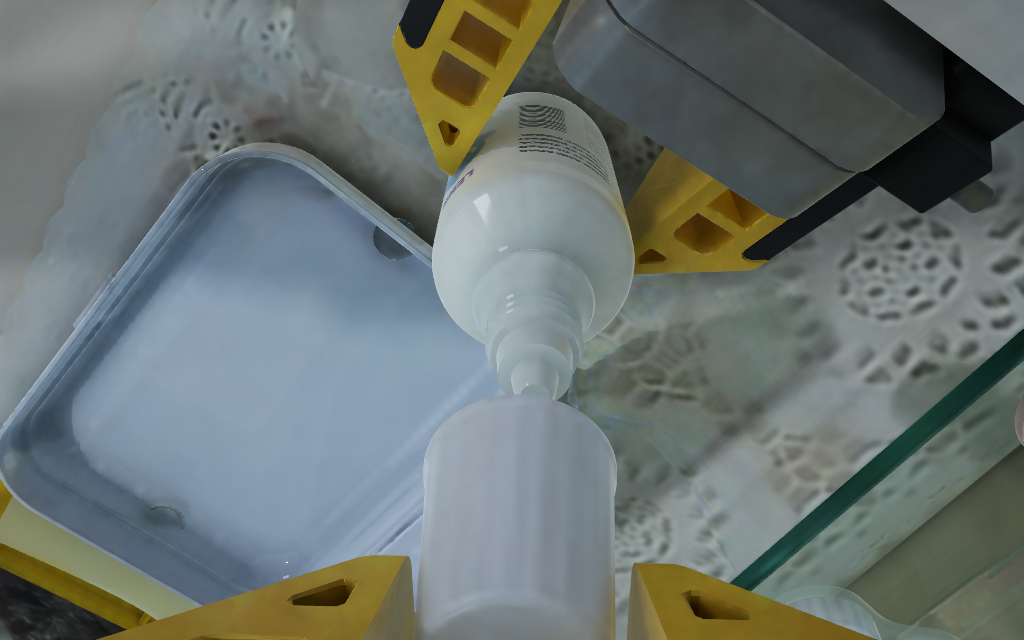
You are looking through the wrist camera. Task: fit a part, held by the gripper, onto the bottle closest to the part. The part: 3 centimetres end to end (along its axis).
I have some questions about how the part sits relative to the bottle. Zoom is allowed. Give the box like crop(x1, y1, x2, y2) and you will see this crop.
crop(180, 110, 710, 640)
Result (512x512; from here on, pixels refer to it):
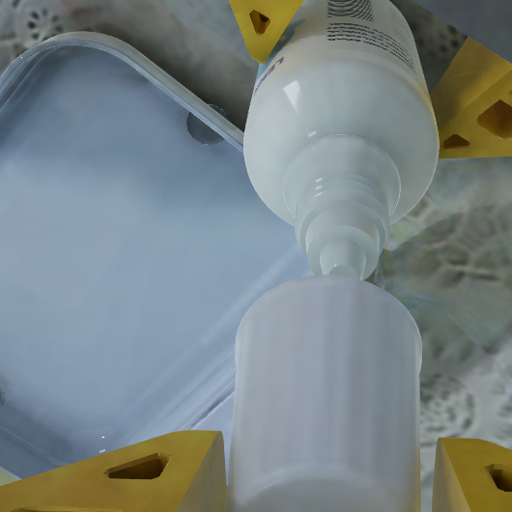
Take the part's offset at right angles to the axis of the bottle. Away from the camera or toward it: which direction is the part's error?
Toward the camera.
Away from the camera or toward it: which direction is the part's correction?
Away from the camera.
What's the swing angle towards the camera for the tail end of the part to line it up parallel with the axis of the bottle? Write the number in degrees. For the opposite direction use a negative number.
1
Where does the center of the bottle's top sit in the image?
(343, 276)
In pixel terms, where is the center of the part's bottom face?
(328, 348)
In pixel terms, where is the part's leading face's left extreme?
(235, 346)
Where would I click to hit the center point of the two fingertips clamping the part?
(325, 467)
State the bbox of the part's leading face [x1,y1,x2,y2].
[236, 272, 421, 417]
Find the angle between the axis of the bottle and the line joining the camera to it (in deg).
34 degrees
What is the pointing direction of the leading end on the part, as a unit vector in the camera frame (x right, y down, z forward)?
[0.03, -0.49, 0.87]
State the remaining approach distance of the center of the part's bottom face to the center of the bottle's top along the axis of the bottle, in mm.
30.6 mm
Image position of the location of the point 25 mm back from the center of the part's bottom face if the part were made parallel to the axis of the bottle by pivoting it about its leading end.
(324, 497)
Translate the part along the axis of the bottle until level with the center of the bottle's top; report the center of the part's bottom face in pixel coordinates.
(331, 232)
